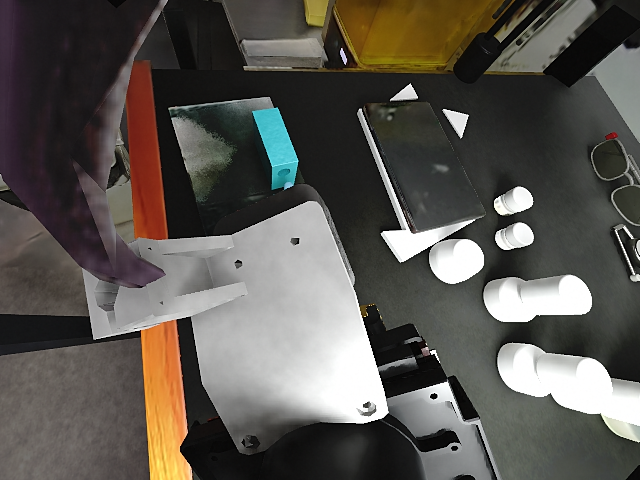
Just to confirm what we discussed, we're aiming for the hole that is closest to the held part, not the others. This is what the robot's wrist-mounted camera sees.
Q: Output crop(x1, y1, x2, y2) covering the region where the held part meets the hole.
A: crop(240, 130, 340, 230)
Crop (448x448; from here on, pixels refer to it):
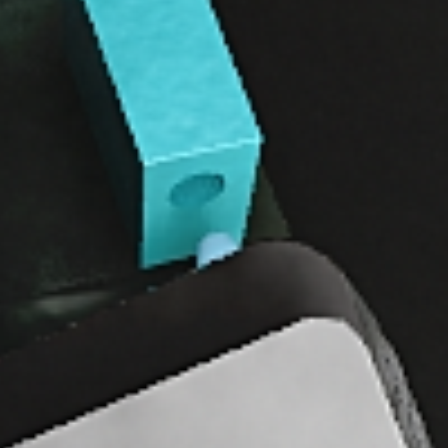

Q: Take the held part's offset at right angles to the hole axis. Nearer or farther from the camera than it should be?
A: farther
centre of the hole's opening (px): [197, 190]
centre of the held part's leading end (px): [213, 243]
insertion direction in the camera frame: [-0.35, -0.91, 0.21]
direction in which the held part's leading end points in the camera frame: [-0.35, -0.92, 0.19]
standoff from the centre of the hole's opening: 9 mm
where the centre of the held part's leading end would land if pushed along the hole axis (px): [197, 199]
